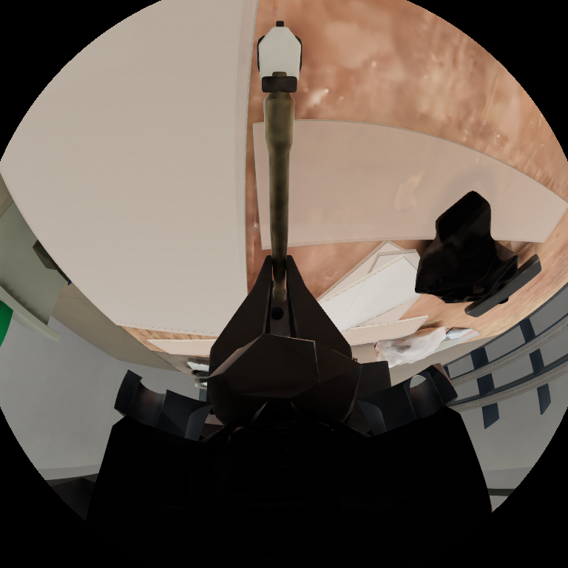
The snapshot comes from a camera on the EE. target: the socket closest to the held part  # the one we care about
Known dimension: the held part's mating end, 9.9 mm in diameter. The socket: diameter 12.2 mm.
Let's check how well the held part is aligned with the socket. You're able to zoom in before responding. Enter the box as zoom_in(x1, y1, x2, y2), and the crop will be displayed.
zoom_in(210, 250, 310, 350)
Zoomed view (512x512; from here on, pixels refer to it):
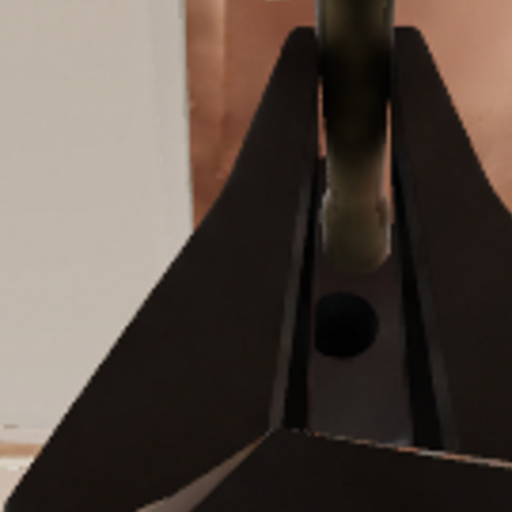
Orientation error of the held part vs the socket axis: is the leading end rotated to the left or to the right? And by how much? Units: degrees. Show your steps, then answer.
Leading end at [356, 249]
30 mm back along its center line: [355, 116]
If it were straight, that would be at [358, 127]
The difference has a component of 3.5 px to the left
At about 7.82 px/mm, that's 3.5 / 7.82 = 0.4 mm
Its tail end leans asin(0.4 / 30) = 1° that way, so its leading end points to the right
=> right, 1°
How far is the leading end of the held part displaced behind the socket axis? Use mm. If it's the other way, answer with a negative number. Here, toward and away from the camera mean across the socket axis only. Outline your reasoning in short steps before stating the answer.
Leading end at [356, 249], socket at [341, 325]
Gap along the axis ≈ 20.0 mm
Pushed straight in, it lands at [355, 311]
Its miss has a component of 14.1 px away from the viewer
Scale that way ≈ 5.37 px/mm
Offset = 14.1 / 5.37 = 2.6 mm
=> 2.6
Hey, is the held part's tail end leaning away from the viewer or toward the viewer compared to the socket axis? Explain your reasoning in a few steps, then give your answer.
If it were straight, the held part would be seen about 31° from end-on
It's seen about 35° from end-on
Its tail end leans 35 - 31 = 4° away from the viewer, so its leading end points toward the viewer
=> away
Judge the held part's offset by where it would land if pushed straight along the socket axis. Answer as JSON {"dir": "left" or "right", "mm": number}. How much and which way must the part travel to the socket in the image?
{"dir": "left", "mm": 2.3}
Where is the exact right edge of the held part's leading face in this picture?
[389, 249]
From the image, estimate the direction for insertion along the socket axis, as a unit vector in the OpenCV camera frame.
[-0.03, 0.57, 0.82]
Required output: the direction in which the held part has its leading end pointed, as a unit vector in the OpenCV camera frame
[-0.01, 0.62, 0.78]
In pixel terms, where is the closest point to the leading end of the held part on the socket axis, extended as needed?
[341, 264]
